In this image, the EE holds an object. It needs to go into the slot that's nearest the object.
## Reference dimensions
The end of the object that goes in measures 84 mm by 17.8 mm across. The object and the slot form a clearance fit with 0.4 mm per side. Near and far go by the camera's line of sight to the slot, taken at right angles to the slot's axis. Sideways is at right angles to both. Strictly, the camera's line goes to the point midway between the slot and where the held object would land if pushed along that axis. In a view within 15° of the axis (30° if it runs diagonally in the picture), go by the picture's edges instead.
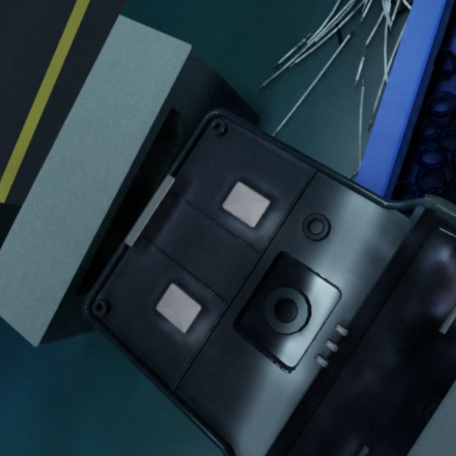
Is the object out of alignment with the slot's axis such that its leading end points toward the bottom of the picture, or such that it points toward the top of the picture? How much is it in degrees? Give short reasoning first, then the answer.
Leading end at (156, 210)
50 mm back along its center line: (269, 294)
If it were straight, that would be at (276, 284)
The difference has a component of 11.5 px toward the bottom of the picture
At about 3.26 px/mm, that's 11.5 / 3.26 = 3.5 mm
Its rear end leans asin(3.5 / 50) = 4° that way, so its leading end points toward the top of the picture
Answer: 4 deg up
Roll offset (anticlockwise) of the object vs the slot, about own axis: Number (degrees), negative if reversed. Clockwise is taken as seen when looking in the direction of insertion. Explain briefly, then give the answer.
Across its leading end, its midline runs from (94, 306) to (219, 114)
Matched to the slot, that would run from (100, 305) to (215, 111)
So it's rolled about 4° clockwise
Answer: -4
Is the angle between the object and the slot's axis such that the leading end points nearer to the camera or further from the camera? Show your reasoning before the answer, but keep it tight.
Leading end at (156, 210)
50 mm back along its center line: (269, 294)
If it were straight, that would be at (276, 284)
The difference has a component of 0.8 px nearer to the camera
At about 0.63 px/mm, that's 0.8 / 0.63 = 1.3 mm
Its rear end leans asin(1.3 / 50) = 1° that way, so its leading end points further from the camera
Answer: Further
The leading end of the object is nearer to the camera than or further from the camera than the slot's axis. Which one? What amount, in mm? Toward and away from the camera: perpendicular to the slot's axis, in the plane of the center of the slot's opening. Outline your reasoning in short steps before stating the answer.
Leading end at (156, 210), slot at (135, 204)
Gap along the axis ≈ 21.3 mm
Pushed straight in, it lands at (114, 183)
Its miss has a component of 29.0 px nearer to the camera
Scale that way ≈ 1.48 px/mm
Offset = 29.0 / 1.48 = 19.6 mm
Answer: 19.6 mm nearer
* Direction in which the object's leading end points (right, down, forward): [-0.77, -0.50, 0.38]
